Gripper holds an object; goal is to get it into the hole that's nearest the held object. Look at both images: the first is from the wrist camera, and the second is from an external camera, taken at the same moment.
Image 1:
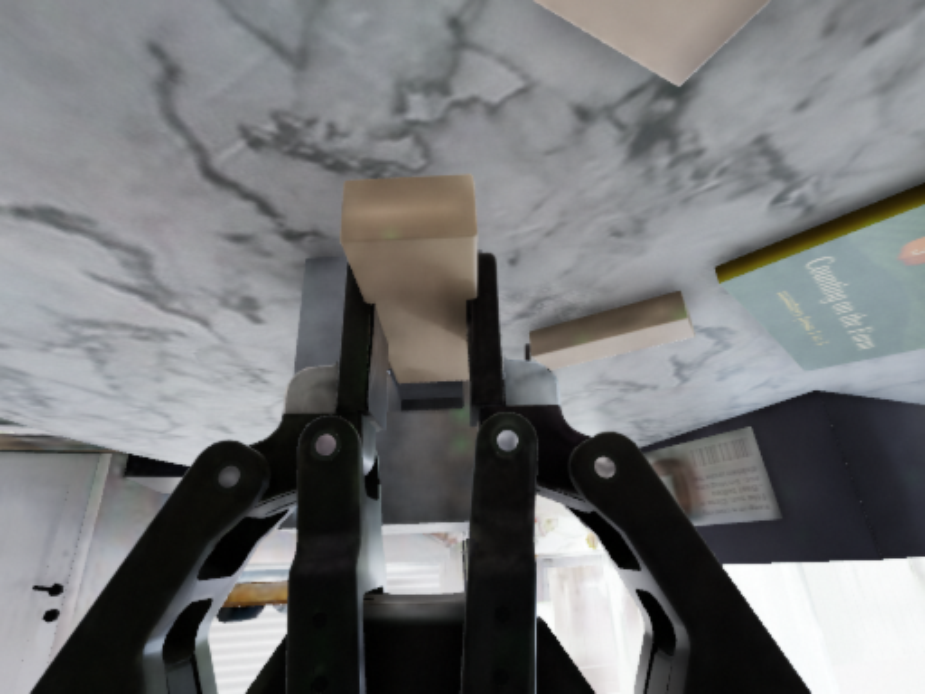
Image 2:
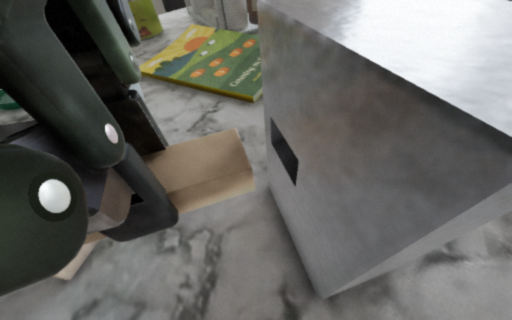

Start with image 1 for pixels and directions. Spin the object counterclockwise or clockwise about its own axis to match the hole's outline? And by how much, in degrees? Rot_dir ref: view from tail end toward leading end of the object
clockwise, 1 degree
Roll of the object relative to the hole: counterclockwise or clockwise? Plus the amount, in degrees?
counterclockwise, 1 degree
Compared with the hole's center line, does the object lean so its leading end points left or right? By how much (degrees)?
0 degrees
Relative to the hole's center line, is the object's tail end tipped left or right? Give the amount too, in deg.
0 degrees
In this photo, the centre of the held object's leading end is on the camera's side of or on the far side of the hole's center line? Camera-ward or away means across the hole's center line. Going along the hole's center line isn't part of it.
far side
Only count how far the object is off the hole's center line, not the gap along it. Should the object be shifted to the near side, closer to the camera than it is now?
Yes
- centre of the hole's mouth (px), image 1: (424, 388)
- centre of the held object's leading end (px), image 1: (436, 361)
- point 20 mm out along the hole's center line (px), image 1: (418, 366)
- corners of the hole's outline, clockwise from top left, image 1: (387, 368), (462, 365), (463, 408), (385, 411)
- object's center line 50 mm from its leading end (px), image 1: (421, 278)
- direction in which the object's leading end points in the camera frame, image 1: [0.02, 0.41, 0.91]
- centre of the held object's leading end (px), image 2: (245, 157)
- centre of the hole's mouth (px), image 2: (282, 150)
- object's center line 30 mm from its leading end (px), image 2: (174, 178)
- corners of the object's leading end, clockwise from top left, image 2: (236, 126), (252, 168), (256, 190), (241, 149)
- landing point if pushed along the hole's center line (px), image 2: (277, 148)
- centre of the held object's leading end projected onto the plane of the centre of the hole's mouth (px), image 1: (439, 376)
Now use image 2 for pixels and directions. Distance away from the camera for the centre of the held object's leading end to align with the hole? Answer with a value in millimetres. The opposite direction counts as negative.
-6.4
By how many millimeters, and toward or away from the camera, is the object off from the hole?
6.4 mm away from the camera.
